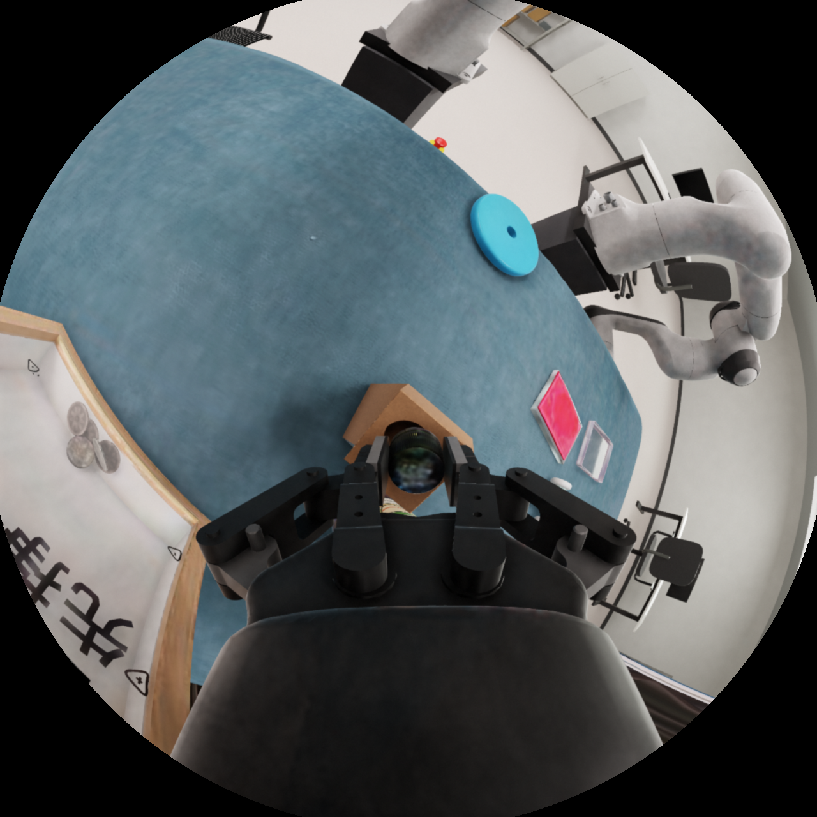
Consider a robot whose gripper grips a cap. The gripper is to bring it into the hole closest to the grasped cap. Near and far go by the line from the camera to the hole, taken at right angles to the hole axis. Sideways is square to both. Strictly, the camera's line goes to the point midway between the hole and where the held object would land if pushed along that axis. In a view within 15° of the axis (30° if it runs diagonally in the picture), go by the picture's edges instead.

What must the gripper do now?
Tilt the cap's rear end 14 deg left and 7 deg toward the camera, pivoting on its leading end. Move the cap 5.5 mm left and 4.6 mm away from the camera. Then push it straight in.
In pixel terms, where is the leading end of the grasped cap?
[415, 450]
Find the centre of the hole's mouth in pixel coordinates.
[405, 448]
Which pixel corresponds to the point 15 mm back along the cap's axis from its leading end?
[416, 466]
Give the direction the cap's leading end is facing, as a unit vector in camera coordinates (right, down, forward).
[-0.01, -0.42, 0.91]
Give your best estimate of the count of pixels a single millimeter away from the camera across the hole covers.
1.6
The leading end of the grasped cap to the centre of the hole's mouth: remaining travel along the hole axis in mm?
6.9 mm
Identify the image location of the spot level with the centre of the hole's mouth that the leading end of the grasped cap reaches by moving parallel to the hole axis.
[417, 446]
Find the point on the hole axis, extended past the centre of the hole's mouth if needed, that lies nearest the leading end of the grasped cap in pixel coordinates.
[403, 452]
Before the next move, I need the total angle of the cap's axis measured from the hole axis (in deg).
16
